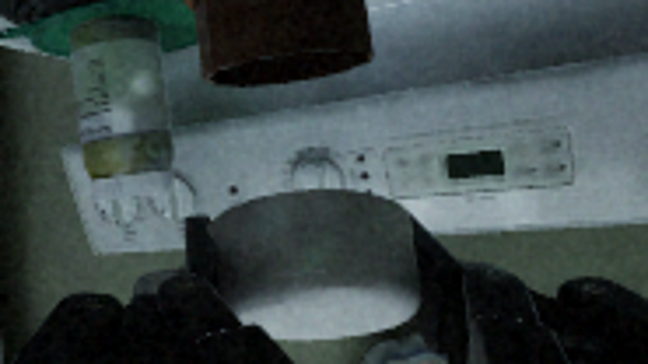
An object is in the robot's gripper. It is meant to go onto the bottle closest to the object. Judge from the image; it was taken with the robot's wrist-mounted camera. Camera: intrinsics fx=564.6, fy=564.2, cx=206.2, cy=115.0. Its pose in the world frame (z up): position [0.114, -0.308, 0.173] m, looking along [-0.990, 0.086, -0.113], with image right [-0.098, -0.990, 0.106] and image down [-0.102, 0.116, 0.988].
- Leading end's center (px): [305, 230]
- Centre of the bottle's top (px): [287, 70]
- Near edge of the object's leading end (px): [300, 188]
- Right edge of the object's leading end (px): [409, 221]
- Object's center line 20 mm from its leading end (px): [314, 305]
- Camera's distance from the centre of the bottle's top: 16.0 cm
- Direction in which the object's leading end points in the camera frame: [-0.02, -0.84, 0.53]
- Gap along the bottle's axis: 44.0 mm
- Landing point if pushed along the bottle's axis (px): [285, 71]
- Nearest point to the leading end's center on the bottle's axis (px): [307, 229]
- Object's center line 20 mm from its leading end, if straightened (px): [315, 306]

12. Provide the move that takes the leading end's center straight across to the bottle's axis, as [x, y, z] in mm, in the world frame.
[-0.3, -0.6, 0.0]

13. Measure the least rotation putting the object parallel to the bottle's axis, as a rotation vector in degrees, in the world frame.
[2, -26, 0]

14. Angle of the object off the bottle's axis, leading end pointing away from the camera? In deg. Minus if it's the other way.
26.3

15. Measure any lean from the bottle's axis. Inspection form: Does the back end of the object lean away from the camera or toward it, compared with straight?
The back end leans 26.3° toward the camera.

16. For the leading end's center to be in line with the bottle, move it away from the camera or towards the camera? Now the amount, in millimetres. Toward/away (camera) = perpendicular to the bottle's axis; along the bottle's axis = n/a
Unclear from this view: somewhere between 16.0 mm towards and 8.0 mm away. I'd look again from closer, or from another side.

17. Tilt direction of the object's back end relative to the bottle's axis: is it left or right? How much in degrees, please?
Left, 0.3°

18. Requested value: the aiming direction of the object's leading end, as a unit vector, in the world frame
[-0.44, -0.03, -0.90]

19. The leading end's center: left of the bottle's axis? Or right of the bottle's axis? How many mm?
Left, 0.5 mm

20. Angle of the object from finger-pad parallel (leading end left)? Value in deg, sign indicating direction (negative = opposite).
-0.8
